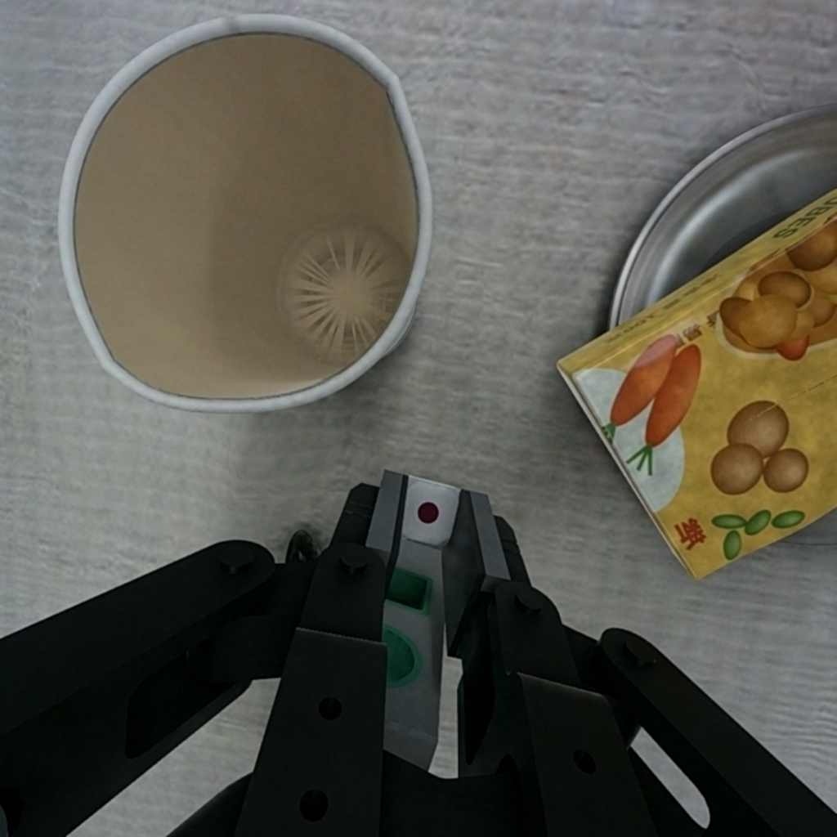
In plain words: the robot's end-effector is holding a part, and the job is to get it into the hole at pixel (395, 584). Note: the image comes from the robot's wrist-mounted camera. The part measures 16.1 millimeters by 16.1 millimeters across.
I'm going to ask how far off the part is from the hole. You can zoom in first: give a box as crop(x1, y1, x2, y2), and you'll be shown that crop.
crop(220, 400, 530, 710)
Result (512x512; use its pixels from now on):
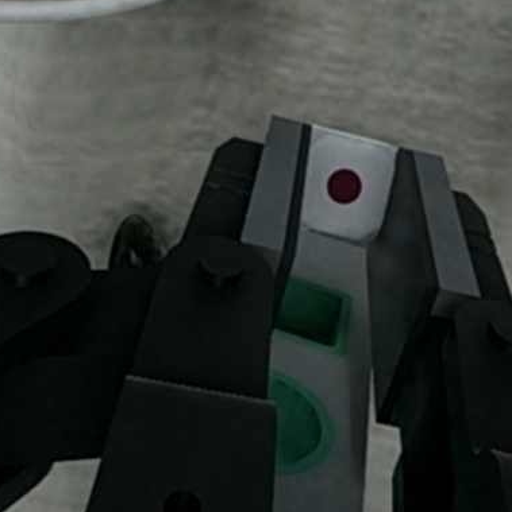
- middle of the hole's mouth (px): (291, 305)
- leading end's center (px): (327, 226)
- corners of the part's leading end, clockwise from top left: (279, 207), (364, 228), (379, 247), (283, 224)
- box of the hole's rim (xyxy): [231, 267, 343, 348]
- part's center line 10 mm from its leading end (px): (341, 169)
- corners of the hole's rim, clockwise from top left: (252, 267), (343, 297), (335, 348), (231, 314)
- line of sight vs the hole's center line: 62°
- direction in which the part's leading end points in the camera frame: [-0.25, 0.96, -0.10]
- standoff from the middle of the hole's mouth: 22.0 mm
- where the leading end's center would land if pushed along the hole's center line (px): (291, 340)
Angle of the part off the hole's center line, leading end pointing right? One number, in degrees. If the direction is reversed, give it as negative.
3
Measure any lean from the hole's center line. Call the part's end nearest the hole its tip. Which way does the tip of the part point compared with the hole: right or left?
Right
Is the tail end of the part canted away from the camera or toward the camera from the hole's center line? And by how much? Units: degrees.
away, 13°
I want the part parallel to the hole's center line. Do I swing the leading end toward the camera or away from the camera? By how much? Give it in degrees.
away, 13°
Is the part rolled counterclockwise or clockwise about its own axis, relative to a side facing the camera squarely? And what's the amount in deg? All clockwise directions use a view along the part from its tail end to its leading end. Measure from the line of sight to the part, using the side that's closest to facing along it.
counterclockwise, 8°
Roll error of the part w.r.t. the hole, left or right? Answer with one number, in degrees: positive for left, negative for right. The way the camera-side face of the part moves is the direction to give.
-8
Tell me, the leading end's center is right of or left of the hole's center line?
right
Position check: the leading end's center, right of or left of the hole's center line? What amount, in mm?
right, 2.0 mm
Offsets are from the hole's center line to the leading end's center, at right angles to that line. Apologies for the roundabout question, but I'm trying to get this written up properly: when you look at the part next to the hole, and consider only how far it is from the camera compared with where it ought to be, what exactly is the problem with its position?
It's too close to the camera
